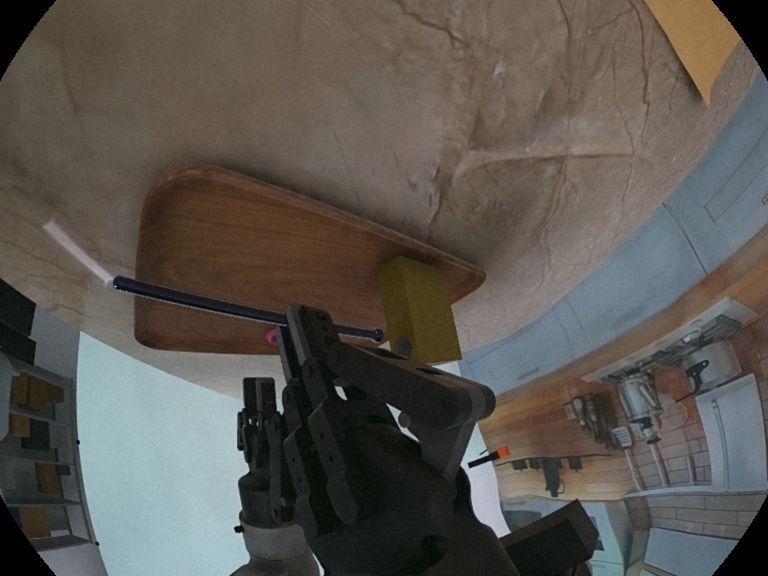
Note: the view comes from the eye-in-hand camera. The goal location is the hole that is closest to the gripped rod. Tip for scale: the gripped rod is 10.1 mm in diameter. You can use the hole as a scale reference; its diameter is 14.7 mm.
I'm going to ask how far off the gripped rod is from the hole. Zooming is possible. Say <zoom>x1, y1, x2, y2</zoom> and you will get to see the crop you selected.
<zoom>340, 290, 450, 400</zoom>
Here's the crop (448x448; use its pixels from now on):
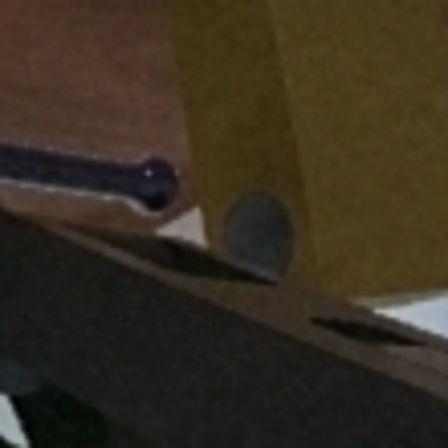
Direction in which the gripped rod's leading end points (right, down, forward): [0.67, 0.22, 0.71]
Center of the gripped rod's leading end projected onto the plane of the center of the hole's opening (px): (212, 189)
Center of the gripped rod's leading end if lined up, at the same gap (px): (213, 240)
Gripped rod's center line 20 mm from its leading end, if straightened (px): (79, 184)
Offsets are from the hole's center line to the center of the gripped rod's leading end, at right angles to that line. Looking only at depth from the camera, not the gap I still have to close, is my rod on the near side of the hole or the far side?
It's on the far side.
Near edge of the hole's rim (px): (292, 240)
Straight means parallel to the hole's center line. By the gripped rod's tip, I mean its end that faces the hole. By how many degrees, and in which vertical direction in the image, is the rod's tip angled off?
5° down
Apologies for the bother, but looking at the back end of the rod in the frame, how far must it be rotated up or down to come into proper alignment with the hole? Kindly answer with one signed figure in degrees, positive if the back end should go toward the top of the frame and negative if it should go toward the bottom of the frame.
-5°
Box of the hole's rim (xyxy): [224, 196, 291, 283]
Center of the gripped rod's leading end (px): (168, 187)
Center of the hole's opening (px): (257, 239)
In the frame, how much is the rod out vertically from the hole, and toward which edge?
8.6 mm, toward the top edge
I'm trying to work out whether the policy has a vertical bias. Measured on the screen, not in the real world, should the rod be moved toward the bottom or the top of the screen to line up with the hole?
Bottom
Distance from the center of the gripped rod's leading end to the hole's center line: 0.0134 m
